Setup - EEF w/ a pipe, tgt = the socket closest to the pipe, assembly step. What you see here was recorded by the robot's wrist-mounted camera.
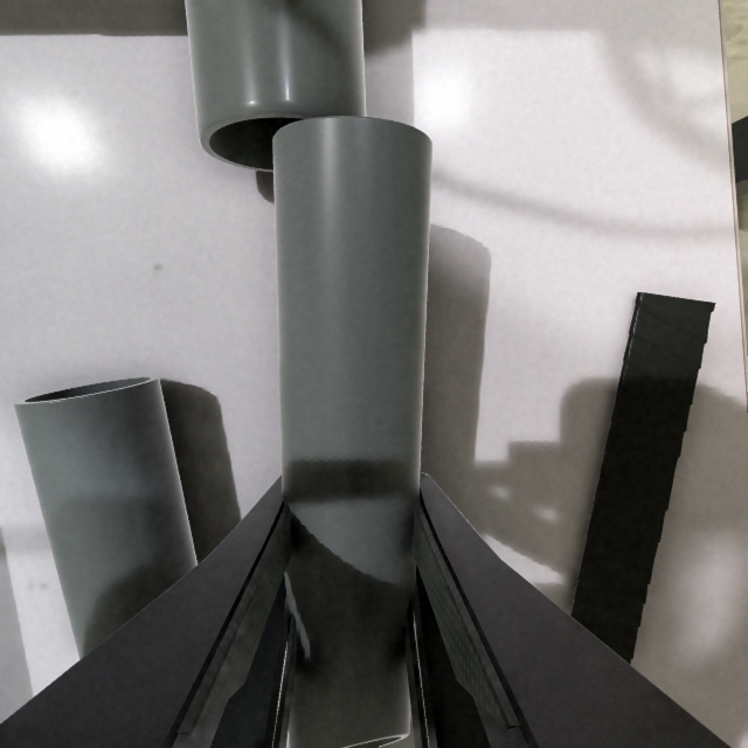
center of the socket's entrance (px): x=285, y=147
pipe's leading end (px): x=353, y=144
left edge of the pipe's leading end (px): x=273, y=140
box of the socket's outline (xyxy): [211, 117, 355, 168]
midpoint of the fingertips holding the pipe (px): x=351, y=498
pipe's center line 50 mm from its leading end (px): x=351, y=429
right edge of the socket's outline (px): x=356, y=146
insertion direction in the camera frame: [-0.04, -0.99, -0.15]
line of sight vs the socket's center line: 71.4 deg
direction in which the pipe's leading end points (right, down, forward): [0.02, -0.98, -0.20]
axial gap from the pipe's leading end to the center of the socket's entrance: 5 mm
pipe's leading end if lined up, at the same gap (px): x=287, y=172
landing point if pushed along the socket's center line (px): x=352, y=113
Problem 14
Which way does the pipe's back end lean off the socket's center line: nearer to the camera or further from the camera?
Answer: further
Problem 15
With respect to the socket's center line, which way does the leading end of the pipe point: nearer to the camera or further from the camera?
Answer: nearer
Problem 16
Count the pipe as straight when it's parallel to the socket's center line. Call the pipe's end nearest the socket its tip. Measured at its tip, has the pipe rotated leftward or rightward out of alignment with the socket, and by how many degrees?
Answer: Rightward, 3.0°
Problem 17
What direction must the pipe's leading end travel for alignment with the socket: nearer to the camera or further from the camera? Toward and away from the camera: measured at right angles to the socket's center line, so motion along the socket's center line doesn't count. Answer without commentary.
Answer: further
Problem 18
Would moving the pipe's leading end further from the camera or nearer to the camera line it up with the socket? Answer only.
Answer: further
